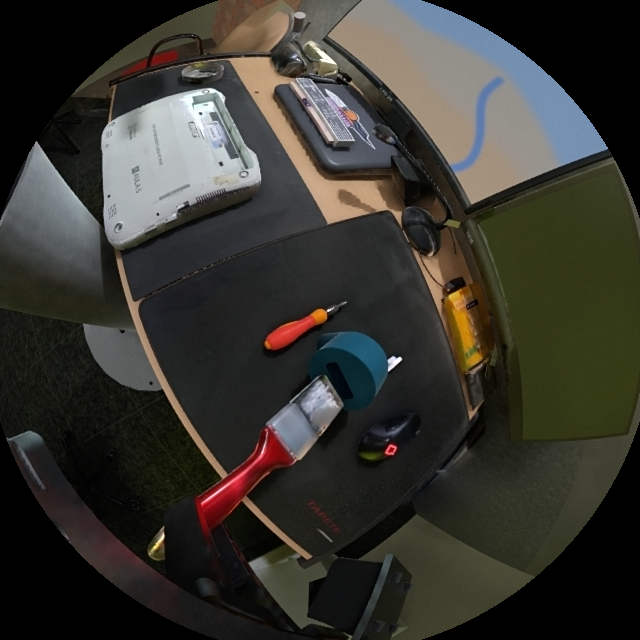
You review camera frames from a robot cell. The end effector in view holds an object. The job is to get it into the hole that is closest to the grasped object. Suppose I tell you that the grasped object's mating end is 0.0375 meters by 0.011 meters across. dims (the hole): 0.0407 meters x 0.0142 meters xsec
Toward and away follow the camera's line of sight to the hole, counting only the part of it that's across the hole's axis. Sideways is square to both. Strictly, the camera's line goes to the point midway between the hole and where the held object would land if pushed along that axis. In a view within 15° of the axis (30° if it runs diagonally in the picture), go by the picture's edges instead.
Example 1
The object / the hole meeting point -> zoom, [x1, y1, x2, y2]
[180, 320, 380, 520]
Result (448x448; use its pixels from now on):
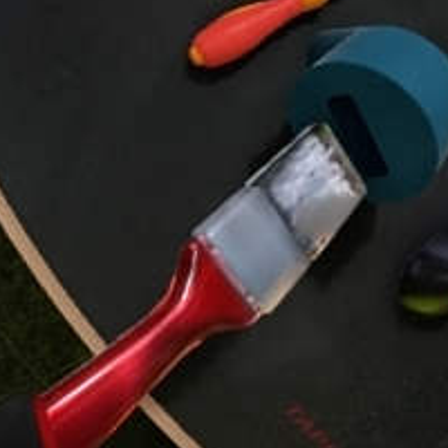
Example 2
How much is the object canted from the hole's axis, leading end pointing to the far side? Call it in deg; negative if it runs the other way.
+2
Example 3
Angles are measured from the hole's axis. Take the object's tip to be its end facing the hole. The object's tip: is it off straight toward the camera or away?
Away, by 2°.
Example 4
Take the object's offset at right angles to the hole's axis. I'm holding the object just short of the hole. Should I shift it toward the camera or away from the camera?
I should shift it toward the camera.
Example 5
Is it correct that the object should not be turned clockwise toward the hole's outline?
No
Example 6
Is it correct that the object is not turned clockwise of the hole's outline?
Yes
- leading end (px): [340, 157]
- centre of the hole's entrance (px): [358, 137]
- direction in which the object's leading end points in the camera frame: [0.52, -0.32, 0.79]
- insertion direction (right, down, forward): [0.53, -0.34, 0.77]
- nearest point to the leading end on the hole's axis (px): [351, 145]
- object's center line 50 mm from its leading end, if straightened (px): [270, 234]
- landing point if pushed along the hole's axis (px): [347, 149]
